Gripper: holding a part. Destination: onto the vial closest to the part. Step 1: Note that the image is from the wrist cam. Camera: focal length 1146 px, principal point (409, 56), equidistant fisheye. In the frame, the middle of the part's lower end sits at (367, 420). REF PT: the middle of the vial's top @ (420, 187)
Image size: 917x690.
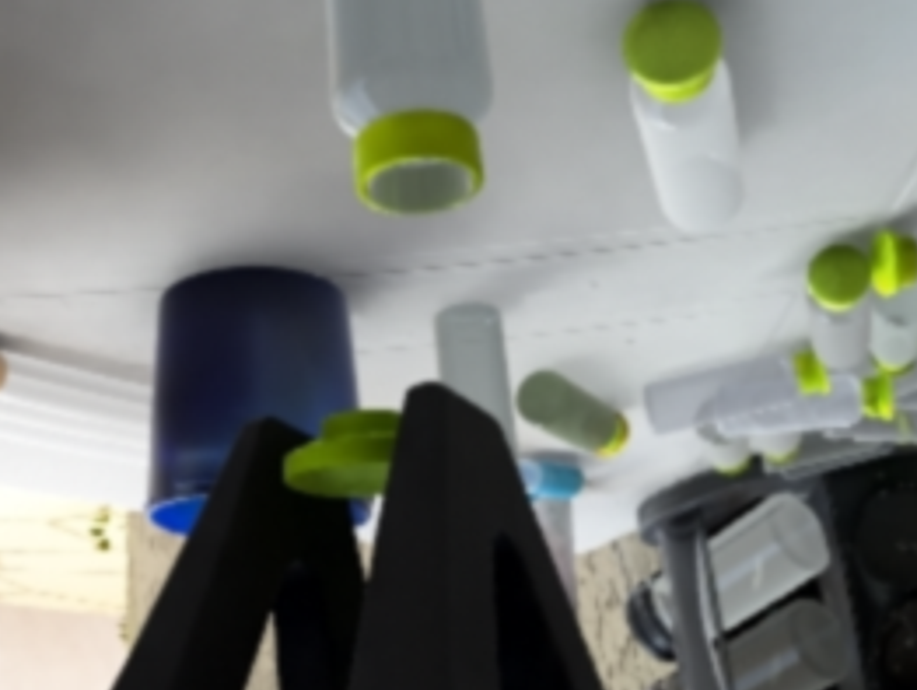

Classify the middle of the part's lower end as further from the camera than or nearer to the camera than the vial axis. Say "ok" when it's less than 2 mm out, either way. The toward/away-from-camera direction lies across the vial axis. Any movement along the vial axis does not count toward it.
Further

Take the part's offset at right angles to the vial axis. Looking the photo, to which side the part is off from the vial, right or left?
Left

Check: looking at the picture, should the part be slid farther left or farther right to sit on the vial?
Farther right
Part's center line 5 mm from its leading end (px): (370, 467)
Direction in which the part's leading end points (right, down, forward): [-0.07, -0.84, 0.54]
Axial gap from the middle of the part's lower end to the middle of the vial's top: 25.1 mm
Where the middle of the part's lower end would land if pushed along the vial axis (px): (353, 207)
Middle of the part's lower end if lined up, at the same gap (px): (441, 404)
